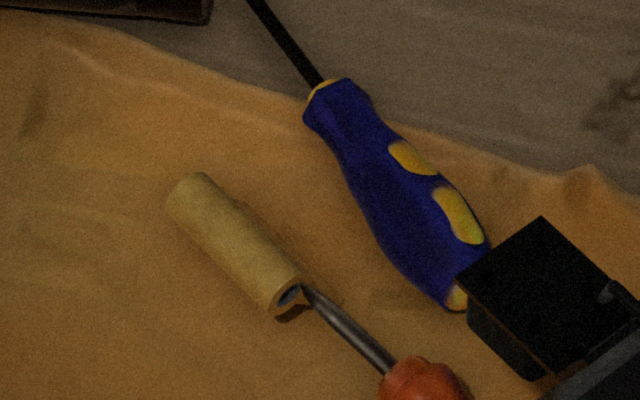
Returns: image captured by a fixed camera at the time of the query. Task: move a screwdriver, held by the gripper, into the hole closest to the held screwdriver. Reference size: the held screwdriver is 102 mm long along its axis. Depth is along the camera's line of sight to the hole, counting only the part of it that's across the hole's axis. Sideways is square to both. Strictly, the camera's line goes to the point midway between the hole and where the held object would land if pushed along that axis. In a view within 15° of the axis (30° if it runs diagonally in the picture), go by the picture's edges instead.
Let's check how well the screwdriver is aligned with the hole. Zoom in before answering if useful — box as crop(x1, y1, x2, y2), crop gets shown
crop(250, 250, 360, 360)
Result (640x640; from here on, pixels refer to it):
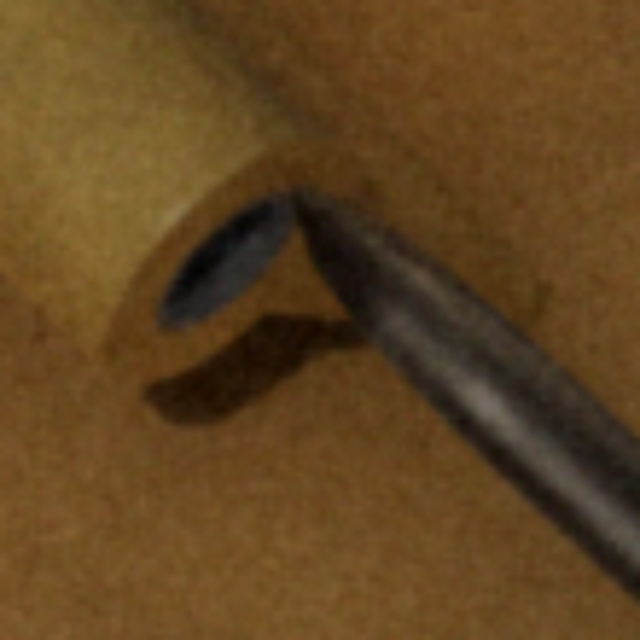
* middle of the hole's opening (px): (226, 262)
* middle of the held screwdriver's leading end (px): (295, 189)
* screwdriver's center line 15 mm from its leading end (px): (501, 394)
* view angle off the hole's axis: 67°
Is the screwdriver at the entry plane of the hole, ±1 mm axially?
yes
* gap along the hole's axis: 0.3 mm
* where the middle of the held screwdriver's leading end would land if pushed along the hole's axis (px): (291, 185)
